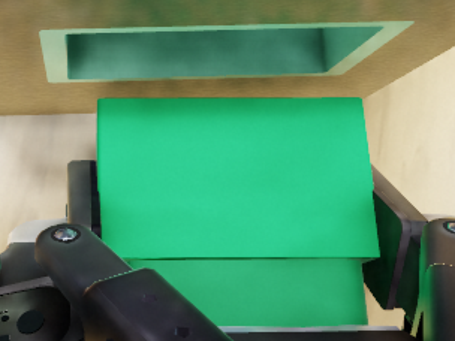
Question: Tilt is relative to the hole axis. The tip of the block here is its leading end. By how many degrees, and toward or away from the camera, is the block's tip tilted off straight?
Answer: 7.2 degrees, away from the camera.
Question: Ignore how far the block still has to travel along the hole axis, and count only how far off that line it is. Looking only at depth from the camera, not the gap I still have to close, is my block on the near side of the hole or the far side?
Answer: It's on the far side.
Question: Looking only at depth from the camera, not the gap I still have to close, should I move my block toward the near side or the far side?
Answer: Toward the near side.
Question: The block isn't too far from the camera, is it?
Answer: Yes, it is.
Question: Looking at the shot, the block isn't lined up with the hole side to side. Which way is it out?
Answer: Right
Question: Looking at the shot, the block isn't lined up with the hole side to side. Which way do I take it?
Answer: Left
